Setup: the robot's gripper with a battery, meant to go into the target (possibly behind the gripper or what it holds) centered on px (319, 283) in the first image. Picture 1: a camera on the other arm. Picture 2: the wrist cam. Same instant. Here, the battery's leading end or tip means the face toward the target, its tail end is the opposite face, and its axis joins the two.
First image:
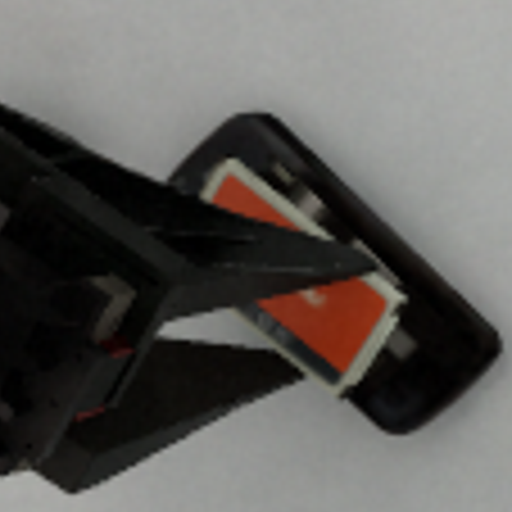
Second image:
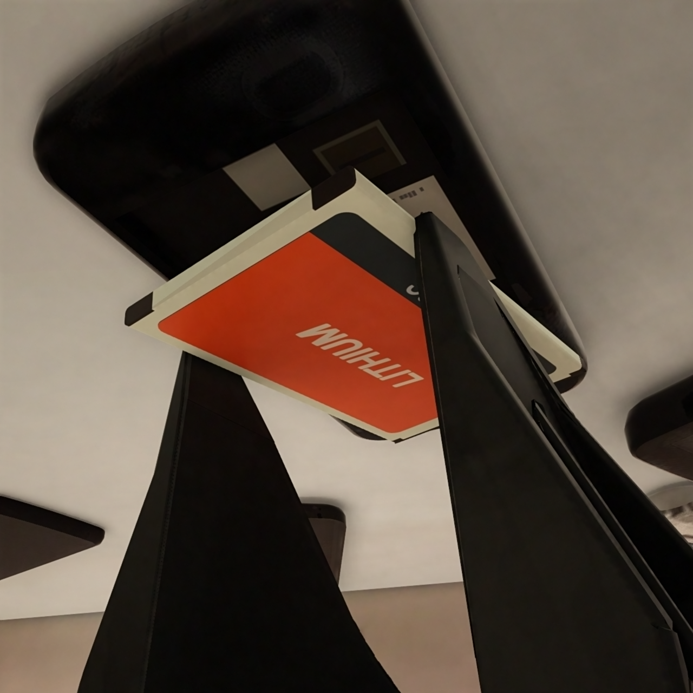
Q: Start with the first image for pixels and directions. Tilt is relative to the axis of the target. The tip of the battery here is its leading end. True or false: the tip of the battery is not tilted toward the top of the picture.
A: True

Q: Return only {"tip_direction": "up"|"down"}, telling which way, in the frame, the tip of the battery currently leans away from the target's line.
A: {"tip_direction": "down"}

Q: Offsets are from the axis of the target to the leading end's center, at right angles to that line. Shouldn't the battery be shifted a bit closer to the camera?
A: Yes

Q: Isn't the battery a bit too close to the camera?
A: No

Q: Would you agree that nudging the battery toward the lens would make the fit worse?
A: No

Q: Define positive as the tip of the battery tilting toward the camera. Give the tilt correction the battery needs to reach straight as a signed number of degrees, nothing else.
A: -3

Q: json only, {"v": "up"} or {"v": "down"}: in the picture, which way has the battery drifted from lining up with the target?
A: {"v": "up"}

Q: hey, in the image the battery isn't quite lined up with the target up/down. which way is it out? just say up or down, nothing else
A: up

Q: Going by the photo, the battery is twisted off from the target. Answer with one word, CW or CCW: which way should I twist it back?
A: CW

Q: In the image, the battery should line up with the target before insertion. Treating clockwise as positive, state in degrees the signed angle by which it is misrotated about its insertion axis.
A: -10°

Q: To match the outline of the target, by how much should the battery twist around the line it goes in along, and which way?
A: Clockwise, 10°.
